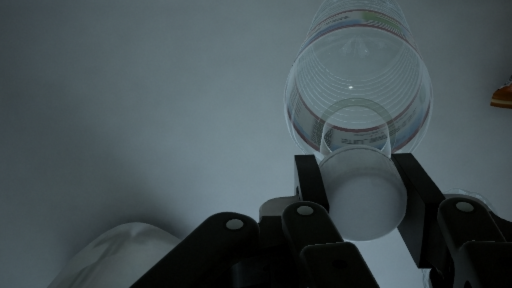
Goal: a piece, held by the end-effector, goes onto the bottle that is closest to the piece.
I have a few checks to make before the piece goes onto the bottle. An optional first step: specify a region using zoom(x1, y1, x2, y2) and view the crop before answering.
zoom(290, 60, 490, 260)
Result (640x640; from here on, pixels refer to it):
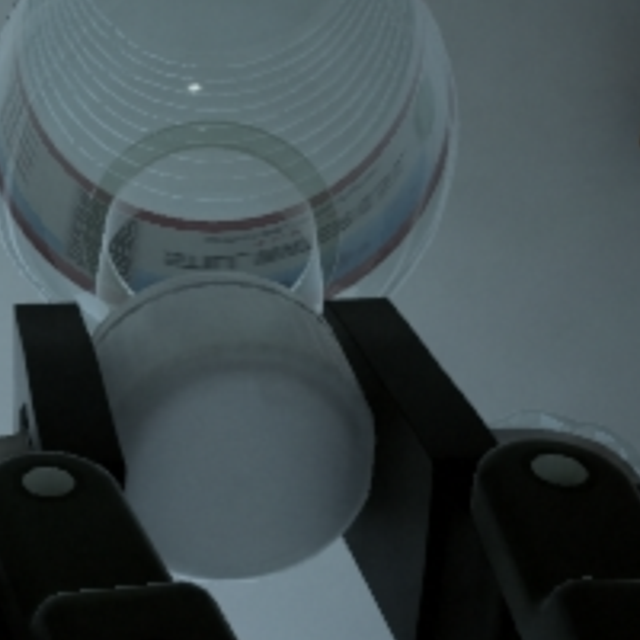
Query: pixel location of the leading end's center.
(207, 394)
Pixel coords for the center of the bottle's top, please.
(209, 243)
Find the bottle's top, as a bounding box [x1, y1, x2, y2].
[82, 124, 340, 355]
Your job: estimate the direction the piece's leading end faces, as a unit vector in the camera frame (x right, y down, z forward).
[0.01, -0.42, 0.91]
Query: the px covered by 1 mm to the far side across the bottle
7.8
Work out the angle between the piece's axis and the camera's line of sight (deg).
31
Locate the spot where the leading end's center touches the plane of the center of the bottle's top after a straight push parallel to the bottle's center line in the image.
(209, 289)
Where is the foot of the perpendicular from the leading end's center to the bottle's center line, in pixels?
(206, 344)
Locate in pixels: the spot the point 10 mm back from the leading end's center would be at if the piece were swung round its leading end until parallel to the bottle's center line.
(206, 444)
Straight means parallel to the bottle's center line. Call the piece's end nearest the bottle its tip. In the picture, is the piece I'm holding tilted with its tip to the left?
Yes
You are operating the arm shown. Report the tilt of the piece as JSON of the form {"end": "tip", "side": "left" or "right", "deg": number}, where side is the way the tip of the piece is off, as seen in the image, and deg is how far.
{"end": "tip", "side": "left", "deg": 10}
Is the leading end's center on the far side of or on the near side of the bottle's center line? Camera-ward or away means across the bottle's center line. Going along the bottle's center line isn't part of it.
Far side
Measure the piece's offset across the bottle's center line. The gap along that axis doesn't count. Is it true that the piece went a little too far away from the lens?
Yes
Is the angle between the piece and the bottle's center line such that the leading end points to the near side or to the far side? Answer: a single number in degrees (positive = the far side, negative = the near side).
0
